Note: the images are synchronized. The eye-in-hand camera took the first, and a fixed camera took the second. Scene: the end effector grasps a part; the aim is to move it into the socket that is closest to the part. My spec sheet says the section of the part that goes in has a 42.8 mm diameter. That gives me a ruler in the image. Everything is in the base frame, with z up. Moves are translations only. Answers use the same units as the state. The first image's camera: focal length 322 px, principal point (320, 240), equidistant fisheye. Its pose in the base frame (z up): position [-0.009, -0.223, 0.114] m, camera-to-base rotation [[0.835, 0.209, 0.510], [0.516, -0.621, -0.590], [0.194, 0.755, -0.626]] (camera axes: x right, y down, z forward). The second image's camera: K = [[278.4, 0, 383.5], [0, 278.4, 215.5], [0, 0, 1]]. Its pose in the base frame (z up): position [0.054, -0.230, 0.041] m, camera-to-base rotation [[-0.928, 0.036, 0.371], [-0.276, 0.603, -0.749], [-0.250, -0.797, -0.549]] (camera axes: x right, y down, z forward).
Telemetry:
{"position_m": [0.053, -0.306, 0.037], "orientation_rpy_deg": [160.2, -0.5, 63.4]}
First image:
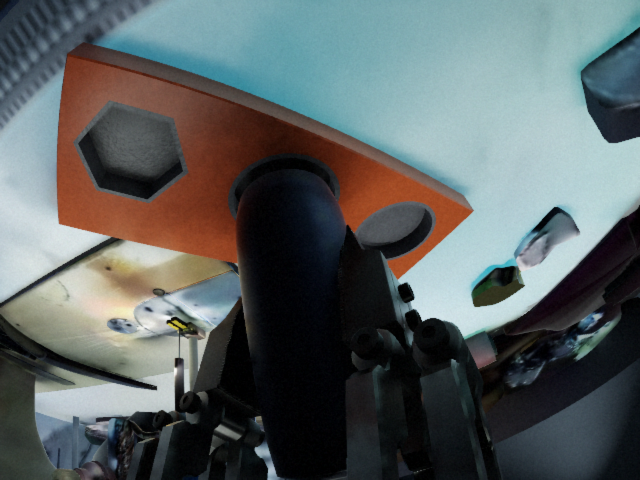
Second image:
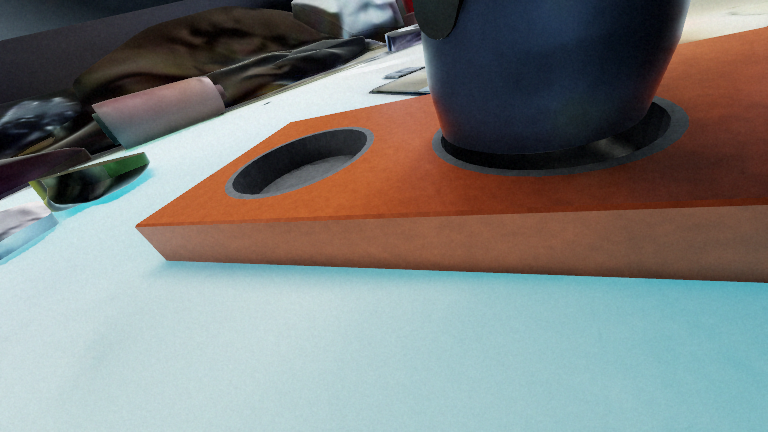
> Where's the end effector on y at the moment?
-0.306 m
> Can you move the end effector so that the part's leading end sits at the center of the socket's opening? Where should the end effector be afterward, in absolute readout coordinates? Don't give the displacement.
[0.052, -0.304, 0.037]
